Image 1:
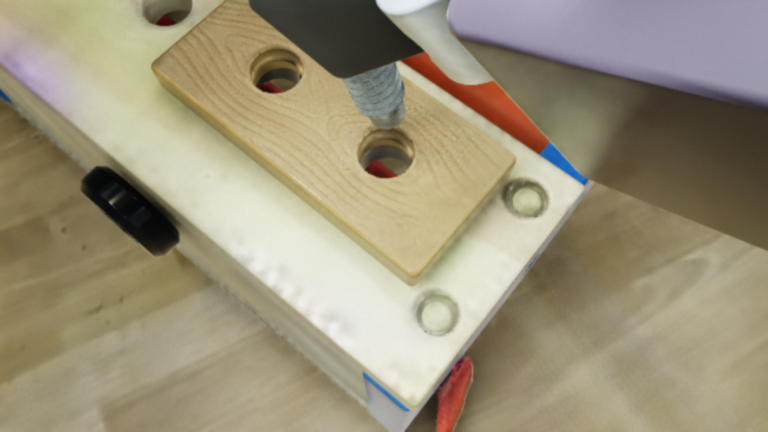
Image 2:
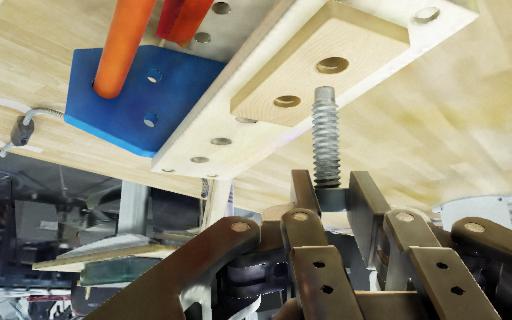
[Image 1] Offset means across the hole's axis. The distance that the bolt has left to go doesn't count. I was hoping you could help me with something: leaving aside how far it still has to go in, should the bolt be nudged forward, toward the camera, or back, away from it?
forward
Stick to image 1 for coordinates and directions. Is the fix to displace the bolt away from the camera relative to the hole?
No
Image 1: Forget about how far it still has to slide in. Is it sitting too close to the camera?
No
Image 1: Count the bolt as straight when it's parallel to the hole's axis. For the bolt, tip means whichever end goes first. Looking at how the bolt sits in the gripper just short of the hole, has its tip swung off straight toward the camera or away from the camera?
Its tip has swung 3° toward the camera.
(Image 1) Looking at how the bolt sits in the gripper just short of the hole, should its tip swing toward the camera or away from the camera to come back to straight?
Its tip should swing 3° away from the camera.
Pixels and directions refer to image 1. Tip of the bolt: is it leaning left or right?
Right.
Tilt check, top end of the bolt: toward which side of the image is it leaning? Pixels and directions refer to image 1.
Left
